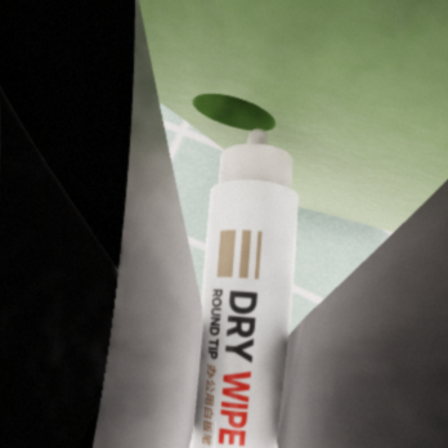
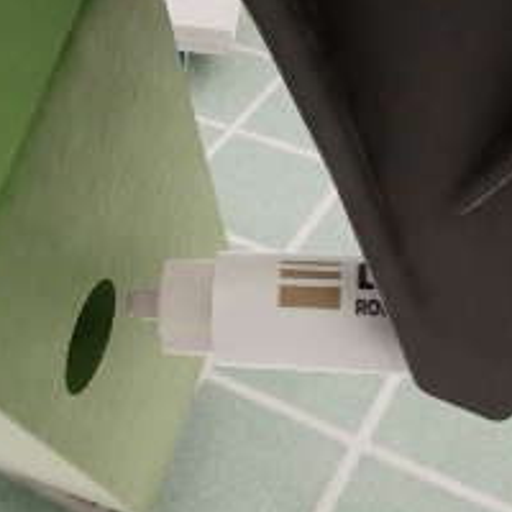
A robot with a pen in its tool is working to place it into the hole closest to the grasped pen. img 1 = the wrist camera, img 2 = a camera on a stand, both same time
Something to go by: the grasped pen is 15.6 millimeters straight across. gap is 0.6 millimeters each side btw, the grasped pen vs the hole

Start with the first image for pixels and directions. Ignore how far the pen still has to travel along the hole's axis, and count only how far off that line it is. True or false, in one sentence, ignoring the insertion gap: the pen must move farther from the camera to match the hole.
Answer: True, it must move farther from the camera.

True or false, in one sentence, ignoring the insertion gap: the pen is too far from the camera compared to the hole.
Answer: False, it is not too far from the camera.

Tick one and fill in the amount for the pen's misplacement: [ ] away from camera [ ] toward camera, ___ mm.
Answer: Toward camera, 3 mm

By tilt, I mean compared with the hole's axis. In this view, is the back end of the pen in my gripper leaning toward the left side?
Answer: No

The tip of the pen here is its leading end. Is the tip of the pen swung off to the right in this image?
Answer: No.

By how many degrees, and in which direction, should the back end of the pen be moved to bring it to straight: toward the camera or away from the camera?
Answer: 9°, away from the camera

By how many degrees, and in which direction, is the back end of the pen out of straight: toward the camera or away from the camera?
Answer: 9°, toward the camera

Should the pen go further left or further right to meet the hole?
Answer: left
